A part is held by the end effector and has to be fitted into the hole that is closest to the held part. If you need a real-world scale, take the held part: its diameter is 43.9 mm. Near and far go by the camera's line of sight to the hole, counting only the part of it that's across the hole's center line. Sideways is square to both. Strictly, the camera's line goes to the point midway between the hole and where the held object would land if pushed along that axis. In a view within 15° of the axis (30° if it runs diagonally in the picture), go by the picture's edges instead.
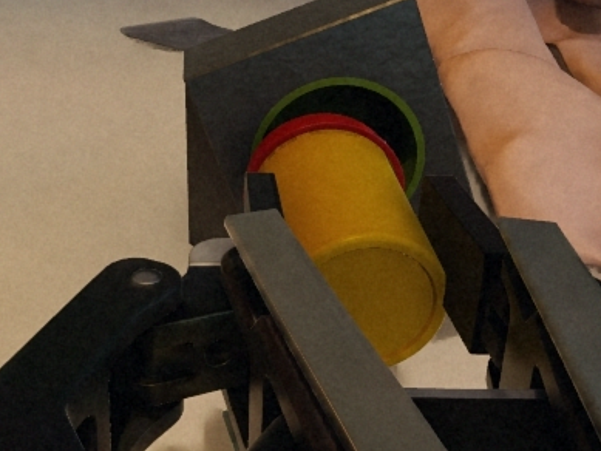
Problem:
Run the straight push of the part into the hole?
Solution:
No. Tilt the part's rear end 4° nearer to the camera, pivoting on its leading end. Move the part 7 mm to the right and 2 mm nearer to the camera. Then guide it straight in.
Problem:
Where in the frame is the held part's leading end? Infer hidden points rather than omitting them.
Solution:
[318, 180]
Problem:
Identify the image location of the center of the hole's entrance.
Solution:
[337, 161]
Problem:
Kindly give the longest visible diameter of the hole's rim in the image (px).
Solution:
161 px
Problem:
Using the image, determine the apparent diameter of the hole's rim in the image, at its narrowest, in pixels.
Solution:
144 px
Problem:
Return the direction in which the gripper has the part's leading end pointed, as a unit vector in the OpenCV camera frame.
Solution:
[-0.03, -0.38, 0.92]
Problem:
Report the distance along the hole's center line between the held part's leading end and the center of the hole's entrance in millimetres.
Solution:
2 mm
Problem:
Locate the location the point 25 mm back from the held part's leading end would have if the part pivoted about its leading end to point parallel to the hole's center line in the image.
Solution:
[334, 221]
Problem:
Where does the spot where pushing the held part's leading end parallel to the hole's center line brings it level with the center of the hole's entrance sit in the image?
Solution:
[317, 177]
